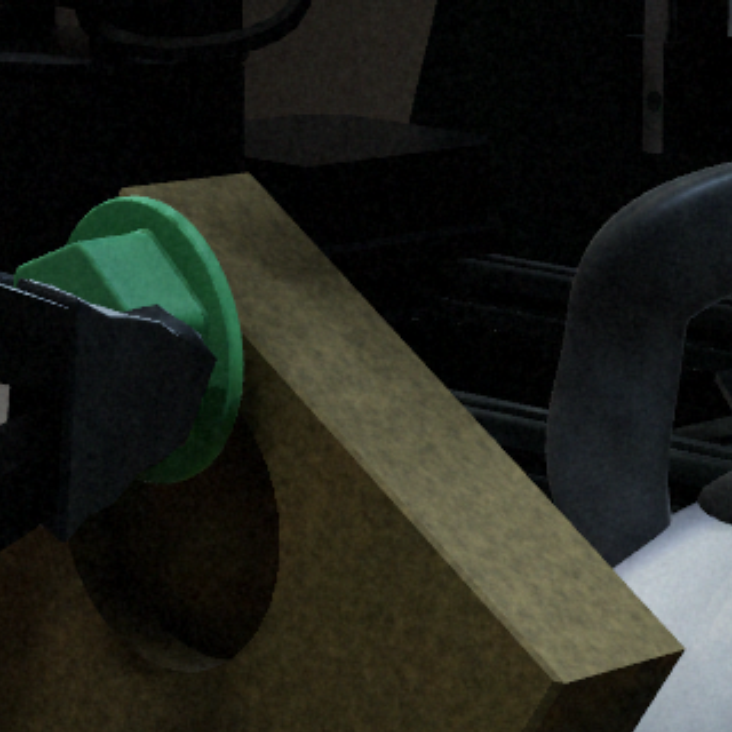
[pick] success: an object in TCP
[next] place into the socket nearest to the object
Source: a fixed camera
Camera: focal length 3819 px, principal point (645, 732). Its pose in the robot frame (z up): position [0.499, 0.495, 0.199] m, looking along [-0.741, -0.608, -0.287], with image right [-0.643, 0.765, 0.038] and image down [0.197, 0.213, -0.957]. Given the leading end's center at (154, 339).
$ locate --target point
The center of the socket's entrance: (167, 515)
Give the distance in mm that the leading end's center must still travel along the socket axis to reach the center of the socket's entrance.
5 mm
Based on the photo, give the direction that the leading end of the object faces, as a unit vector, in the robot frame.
[-1.00, 0.08, 0.02]
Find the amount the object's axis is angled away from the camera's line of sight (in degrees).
53
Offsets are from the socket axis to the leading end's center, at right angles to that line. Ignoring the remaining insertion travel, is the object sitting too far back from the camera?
No.
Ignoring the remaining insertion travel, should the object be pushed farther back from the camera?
Yes.
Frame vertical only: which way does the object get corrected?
Toward the bottom
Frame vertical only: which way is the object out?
Toward the top
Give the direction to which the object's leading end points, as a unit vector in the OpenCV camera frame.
[0.70, -0.20, 0.68]
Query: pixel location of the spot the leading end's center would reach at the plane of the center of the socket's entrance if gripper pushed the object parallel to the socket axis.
(182, 335)
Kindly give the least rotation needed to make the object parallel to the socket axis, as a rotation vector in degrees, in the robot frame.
[0, -1, 5]
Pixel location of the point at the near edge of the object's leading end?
(241, 320)
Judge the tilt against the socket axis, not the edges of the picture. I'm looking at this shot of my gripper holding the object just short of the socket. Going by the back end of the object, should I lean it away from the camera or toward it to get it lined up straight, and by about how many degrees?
Toward the camera, 5°
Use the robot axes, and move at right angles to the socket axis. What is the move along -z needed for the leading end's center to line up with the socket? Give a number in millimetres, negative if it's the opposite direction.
+23
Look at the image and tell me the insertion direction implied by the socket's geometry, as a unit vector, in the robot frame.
[-1.00, 0.00, 0.00]
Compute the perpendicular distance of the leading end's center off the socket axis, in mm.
23
